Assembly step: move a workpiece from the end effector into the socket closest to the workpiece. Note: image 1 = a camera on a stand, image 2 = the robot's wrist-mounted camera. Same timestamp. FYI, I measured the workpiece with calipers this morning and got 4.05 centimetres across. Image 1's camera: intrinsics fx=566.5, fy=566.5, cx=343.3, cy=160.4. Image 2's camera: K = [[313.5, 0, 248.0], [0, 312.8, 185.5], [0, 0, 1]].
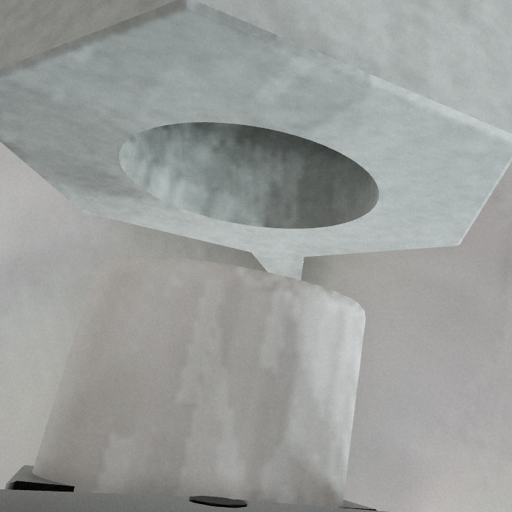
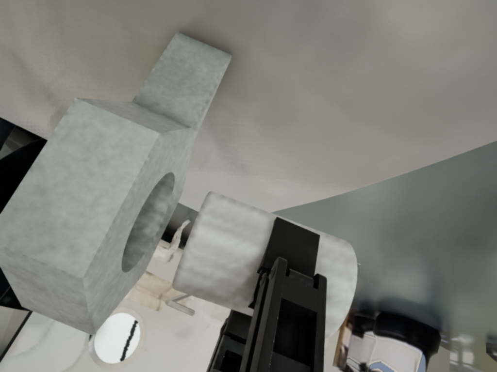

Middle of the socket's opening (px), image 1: (251, 185)
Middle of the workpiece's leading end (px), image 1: (236, 288)
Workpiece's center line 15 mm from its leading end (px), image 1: (214, 392)
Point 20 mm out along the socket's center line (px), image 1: (230, 307)
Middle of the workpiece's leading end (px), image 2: (190, 237)
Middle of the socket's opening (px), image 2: (150, 221)
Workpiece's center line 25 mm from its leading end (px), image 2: (249, 258)
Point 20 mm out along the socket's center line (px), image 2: (197, 240)
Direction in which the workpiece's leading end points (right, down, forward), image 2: [-0.93, -0.35, -0.07]
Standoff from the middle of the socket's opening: 17.1 mm
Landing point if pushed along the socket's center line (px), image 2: (150, 220)
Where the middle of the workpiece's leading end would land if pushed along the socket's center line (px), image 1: (254, 186)

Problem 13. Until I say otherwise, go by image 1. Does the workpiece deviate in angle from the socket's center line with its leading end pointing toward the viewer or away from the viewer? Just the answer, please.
Toward

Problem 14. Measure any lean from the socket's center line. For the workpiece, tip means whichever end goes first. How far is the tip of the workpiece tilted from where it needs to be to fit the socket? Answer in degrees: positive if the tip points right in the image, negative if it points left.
+2°

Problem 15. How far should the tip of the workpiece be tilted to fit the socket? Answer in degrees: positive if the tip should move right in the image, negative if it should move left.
-2°

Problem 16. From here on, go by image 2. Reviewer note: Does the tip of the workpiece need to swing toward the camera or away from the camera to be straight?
The tip needs to swing 3° away from the camera.

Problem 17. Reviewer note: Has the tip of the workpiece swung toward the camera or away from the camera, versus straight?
The tip has swung 3° toward the camera.
